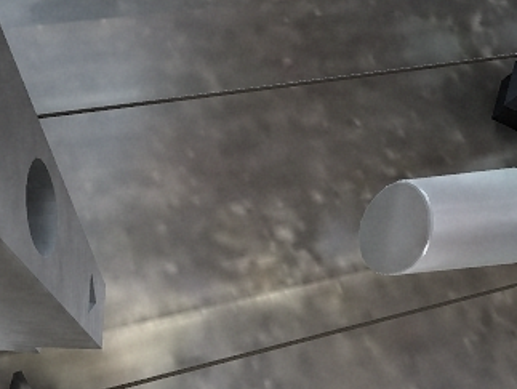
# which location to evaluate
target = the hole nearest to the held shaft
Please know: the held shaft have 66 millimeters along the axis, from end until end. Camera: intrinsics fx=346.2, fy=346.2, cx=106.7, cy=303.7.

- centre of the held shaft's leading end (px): (388, 230)
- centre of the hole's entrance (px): (44, 210)
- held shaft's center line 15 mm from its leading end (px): (465, 224)
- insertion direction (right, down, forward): [-0.99, -0.01, 0.14]
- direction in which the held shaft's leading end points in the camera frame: [-0.99, 0.07, 0.07]
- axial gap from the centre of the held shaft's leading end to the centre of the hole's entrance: 73.4 mm
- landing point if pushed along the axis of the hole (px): (51, 235)
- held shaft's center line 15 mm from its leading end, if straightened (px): (469, 229)
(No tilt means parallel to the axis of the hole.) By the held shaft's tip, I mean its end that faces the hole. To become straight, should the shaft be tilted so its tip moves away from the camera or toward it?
It should be tilted so its tip moves away from the camera.
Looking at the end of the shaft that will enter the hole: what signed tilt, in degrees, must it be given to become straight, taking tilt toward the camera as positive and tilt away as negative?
-5°
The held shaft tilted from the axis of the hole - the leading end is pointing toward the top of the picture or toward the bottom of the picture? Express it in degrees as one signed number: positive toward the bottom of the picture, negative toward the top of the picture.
4
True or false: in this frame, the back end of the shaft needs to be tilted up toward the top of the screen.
False
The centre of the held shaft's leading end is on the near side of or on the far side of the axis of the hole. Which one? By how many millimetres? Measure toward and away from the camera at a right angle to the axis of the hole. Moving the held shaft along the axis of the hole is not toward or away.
4.6 mm to the far side
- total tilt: 6 degrees
